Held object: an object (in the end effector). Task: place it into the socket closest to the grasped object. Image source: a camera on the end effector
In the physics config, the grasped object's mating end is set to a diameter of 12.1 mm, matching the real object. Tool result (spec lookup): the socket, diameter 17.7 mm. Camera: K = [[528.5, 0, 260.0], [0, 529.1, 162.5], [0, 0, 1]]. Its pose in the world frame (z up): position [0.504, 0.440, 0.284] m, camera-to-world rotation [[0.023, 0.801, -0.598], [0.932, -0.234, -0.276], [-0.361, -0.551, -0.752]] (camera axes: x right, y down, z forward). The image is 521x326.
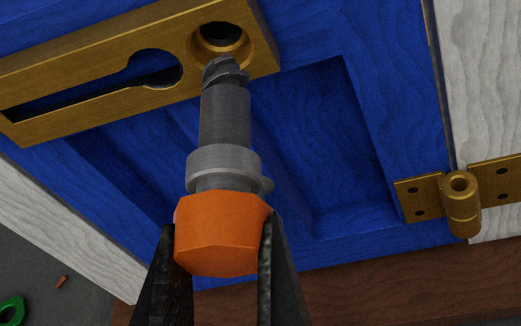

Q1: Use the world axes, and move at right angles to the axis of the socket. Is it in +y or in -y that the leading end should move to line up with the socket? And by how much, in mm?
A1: -y, 5.7 mm
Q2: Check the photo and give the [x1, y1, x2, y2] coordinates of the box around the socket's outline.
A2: [188, 22, 251, 70]
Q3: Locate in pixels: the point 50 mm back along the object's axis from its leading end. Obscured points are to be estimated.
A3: x=222, y=239
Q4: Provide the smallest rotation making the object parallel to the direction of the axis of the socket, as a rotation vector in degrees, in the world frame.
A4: [0, -7, 3]
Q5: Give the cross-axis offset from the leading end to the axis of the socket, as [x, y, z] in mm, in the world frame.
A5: [0.0, -5.7, -7.8]
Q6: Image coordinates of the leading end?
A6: x=226, y=54
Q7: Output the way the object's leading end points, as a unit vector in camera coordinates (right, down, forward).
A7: [-0.01, -0.87, 0.48]
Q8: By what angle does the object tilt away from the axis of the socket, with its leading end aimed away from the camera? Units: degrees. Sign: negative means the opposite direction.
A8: -7.8
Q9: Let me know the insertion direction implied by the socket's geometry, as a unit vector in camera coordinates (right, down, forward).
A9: [-0.02, -0.80, 0.60]
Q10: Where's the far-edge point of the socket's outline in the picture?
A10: x=219, y=71
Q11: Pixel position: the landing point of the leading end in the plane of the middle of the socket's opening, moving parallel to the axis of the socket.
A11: x=227, y=21
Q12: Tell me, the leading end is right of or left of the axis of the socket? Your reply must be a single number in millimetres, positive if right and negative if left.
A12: +1.7
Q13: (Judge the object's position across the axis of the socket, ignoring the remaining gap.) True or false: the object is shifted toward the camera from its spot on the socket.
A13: True
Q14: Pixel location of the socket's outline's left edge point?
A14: x=188, y=46
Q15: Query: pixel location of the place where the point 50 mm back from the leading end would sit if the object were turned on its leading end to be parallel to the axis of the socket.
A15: x=222, y=224
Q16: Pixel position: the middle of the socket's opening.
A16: x=220, y=48
